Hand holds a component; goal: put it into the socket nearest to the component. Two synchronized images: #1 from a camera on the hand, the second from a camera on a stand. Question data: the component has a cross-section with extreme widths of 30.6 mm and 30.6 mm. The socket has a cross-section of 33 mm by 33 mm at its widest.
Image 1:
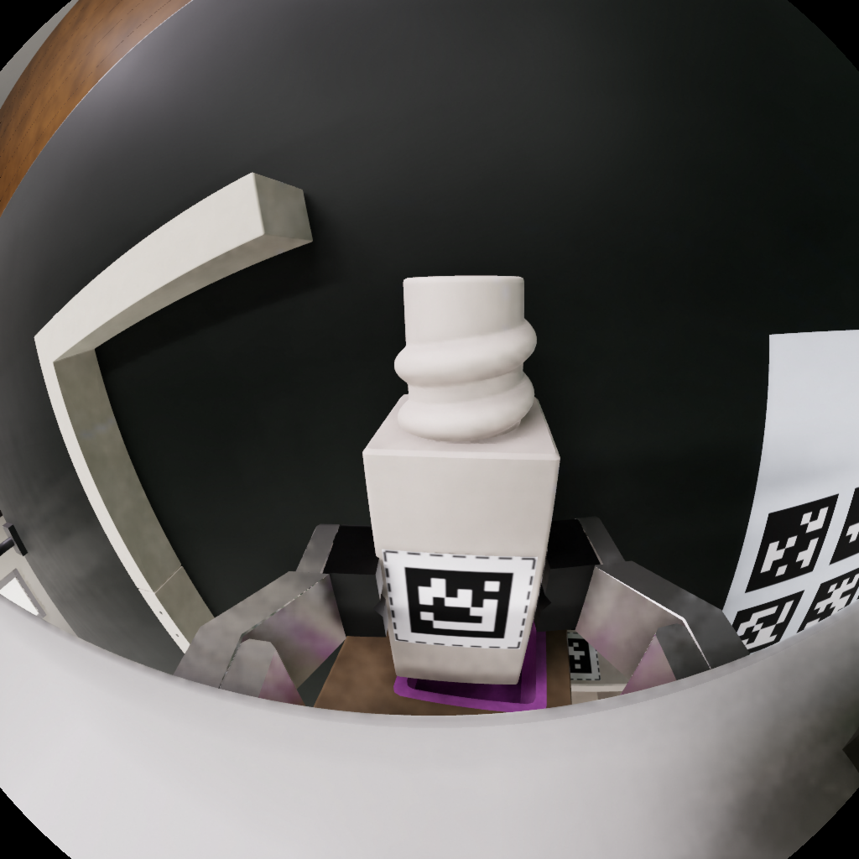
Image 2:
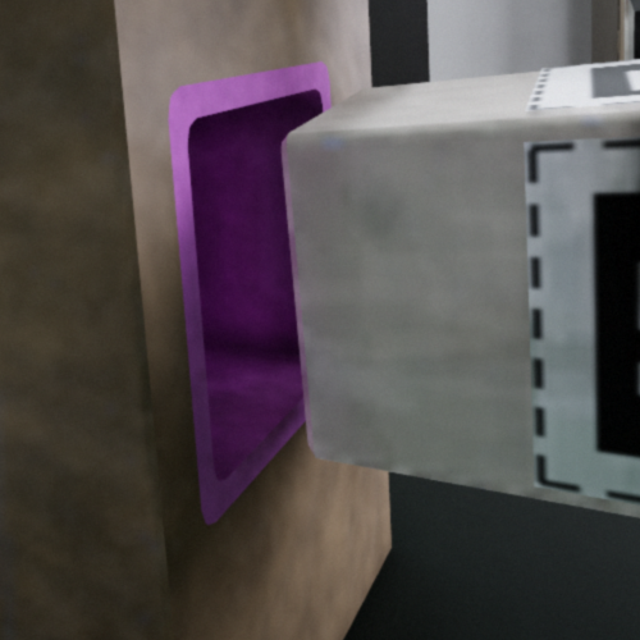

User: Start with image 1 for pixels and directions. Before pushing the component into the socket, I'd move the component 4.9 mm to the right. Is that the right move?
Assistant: No. Tilt the component's rear end 3.9 degrees to the right, pivoting on its leading end. Roll it 3.1 degrees clockwise, as seen from its rear end. Then make that move, and slide it straight in.
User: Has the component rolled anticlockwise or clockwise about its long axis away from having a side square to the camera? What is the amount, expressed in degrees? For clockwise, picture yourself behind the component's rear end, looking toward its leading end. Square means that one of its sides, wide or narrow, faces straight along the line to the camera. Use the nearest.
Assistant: 3.2 degrees clockwise
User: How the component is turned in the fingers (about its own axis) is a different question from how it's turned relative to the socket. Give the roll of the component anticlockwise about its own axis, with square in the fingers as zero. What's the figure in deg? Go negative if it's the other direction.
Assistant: -7.0
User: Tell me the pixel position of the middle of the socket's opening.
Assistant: [477, 648]
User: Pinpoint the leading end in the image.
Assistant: [461, 637]
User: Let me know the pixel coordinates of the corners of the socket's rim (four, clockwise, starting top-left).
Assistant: [430, 599], [536, 612], [535, 704], [405, 687]
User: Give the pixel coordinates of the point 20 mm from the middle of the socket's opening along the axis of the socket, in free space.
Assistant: [487, 602]
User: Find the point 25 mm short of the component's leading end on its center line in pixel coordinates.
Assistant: [463, 572]
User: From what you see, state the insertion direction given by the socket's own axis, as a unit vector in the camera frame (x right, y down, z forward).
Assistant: [-0.04, 0.93, 0.38]
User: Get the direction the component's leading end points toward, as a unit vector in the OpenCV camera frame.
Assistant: [0.03, 0.93, 0.37]
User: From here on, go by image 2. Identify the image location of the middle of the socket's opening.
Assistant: [275, 264]
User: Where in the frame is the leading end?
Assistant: [335, 253]
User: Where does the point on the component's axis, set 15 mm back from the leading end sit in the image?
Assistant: [513, 258]
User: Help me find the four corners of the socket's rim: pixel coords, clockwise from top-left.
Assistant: [185, 120], [321, 87], [336, 362], [215, 490]
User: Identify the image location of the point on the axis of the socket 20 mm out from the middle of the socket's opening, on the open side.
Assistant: [513, 279]
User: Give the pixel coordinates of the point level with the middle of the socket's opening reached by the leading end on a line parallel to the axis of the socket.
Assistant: [292, 251]
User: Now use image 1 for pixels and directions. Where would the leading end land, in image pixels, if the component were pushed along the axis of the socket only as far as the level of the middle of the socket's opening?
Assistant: [460, 646]
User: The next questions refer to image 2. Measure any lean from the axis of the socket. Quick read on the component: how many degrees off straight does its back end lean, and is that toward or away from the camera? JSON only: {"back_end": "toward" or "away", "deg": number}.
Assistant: {"back_end": "away", "deg": 3.6}
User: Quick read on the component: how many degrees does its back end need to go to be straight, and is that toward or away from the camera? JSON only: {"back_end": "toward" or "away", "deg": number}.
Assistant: {"back_end": "toward", "deg": 3.6}
